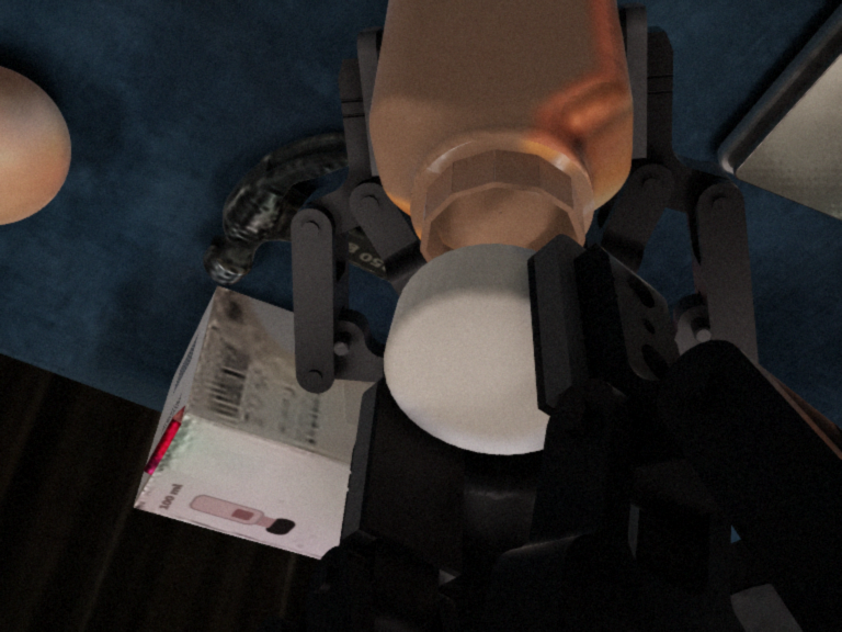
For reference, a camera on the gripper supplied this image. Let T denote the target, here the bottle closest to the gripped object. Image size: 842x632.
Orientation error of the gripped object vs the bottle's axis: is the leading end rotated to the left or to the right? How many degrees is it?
Right, 4°
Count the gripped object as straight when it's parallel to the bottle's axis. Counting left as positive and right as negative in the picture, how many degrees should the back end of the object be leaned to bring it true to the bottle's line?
-4°
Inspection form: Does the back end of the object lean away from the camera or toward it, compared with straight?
The back end leans 11° toward the camera.
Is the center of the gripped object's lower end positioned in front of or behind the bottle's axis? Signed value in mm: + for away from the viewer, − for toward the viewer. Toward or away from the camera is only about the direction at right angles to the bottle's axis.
-1
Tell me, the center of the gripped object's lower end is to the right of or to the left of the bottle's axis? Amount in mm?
Left, 1 mm
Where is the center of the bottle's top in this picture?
(501, 245)
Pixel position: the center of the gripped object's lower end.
(498, 329)
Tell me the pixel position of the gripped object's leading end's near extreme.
(500, 241)
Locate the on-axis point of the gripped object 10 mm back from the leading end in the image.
(494, 362)
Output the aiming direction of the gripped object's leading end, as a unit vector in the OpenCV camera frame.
[0.15, -0.61, 0.77]
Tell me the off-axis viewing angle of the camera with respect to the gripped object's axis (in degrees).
39°
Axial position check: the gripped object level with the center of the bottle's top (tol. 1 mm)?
No
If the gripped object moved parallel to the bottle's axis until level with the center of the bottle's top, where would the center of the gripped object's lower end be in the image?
(499, 243)
